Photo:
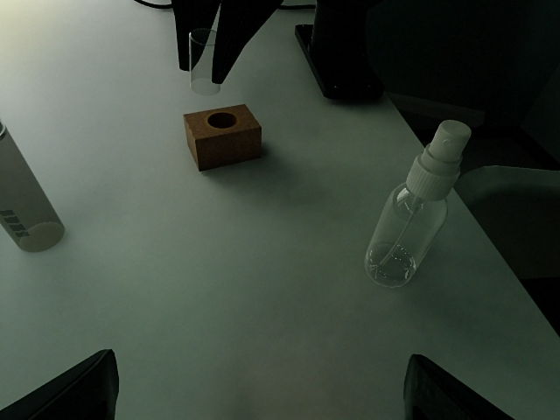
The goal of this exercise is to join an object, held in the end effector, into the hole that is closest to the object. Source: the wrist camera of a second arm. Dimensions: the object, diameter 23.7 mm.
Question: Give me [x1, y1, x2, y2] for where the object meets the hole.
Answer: [130, 0, 280, 150]
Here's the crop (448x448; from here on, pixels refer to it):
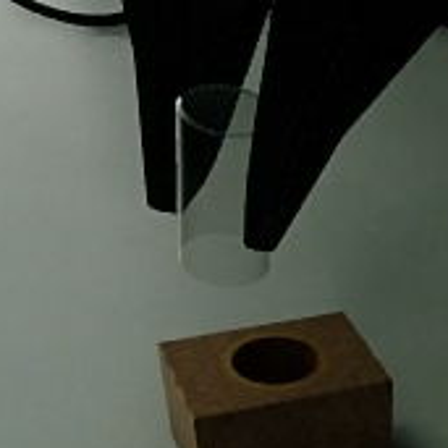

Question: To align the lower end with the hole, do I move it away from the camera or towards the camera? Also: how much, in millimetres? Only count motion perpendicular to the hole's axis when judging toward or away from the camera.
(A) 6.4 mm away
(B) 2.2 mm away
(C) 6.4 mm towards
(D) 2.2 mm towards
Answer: C

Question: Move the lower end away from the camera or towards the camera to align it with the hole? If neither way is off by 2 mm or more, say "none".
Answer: towards

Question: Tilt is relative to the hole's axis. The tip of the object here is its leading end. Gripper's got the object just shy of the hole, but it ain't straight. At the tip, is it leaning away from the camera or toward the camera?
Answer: Away

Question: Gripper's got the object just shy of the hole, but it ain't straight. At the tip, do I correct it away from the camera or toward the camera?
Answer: Toward

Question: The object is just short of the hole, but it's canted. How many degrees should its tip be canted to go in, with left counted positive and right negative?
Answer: -6°

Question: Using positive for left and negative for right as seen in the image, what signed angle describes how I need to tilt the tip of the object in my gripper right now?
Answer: -6°
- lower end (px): [224, 259]
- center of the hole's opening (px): [275, 359]
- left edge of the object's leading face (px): [178, 257]
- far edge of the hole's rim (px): [273, 336]
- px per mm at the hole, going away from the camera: 2.0
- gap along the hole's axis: 26.8 mm
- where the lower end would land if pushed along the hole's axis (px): [233, 349]
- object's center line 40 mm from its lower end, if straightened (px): [208, 100]
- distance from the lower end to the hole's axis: 13.2 mm
